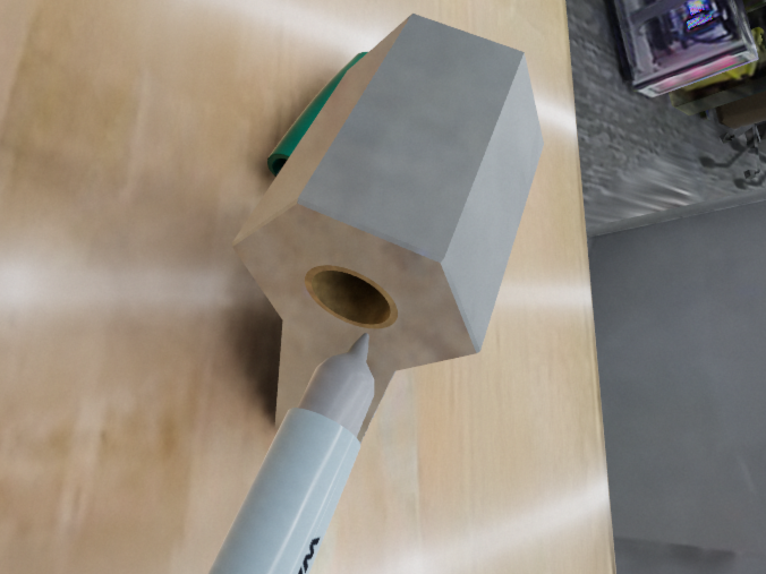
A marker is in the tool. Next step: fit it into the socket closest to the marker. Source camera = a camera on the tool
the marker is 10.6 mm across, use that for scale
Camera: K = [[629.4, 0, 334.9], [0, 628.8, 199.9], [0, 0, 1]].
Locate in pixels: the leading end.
(366, 334)
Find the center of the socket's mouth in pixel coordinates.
(350, 298)
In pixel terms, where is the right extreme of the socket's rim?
(389, 317)
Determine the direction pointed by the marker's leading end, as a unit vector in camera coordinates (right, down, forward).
[0.41, -0.71, 0.57]
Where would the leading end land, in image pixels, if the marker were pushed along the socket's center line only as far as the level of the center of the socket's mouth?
(374, 317)
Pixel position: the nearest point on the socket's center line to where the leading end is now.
(342, 315)
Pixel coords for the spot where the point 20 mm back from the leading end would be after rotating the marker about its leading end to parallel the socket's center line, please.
(307, 466)
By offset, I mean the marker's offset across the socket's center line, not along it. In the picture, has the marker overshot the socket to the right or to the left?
It has overshot to the right.
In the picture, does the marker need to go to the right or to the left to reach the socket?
It needs to go to the left.
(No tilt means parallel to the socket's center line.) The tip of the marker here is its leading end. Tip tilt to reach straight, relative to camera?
2° away from the camera.
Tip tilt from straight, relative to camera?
2° toward the camera.
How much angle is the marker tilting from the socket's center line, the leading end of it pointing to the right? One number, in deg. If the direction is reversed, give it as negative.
0
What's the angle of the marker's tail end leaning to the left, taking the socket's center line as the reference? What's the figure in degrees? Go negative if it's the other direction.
0
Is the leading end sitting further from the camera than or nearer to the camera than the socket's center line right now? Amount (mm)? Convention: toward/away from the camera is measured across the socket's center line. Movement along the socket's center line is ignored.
2 mm further
